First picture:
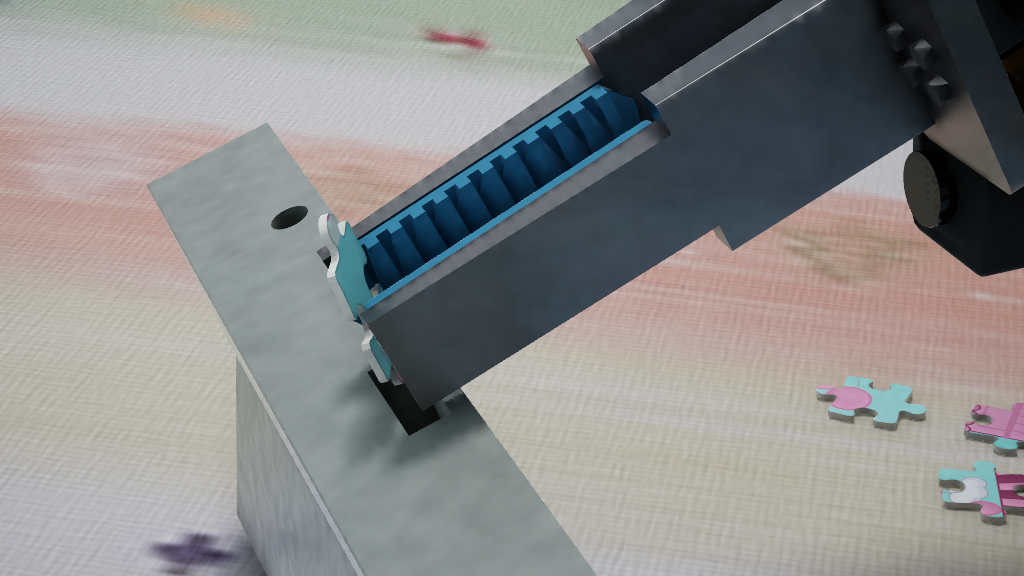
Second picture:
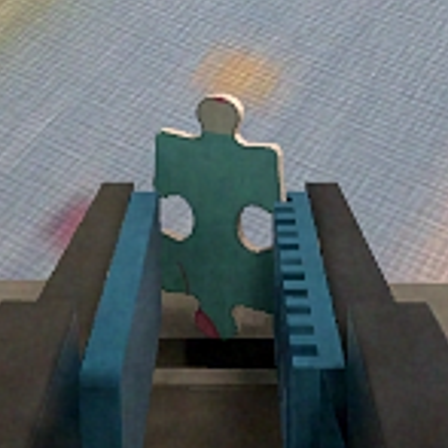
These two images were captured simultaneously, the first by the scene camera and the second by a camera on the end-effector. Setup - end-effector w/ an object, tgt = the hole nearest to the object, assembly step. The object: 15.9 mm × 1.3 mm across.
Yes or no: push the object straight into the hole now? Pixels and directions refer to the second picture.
No. Twist the object 24.2° anticlockwise, as seen from its tail end. Then guide it straight in.
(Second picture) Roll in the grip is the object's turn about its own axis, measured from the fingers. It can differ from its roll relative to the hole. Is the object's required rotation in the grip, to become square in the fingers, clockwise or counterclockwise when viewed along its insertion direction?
Counterclockwise
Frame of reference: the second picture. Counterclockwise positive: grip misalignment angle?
-24.4°
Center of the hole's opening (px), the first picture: [408, 391]
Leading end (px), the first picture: [402, 379]
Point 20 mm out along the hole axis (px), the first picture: [355, 284]
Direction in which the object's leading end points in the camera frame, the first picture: [0.36, 0.79, 0.50]
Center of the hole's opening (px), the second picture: [214, 352]
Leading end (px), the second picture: [217, 336]
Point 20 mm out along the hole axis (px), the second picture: [213, 192]
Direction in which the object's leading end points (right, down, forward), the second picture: [0.01, 0.97, 0.25]
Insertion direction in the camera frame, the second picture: [0.02, 0.97, 0.26]
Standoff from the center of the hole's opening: 2.1 mm
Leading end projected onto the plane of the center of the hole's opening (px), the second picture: [218, 353]
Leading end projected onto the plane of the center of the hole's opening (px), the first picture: [407, 390]
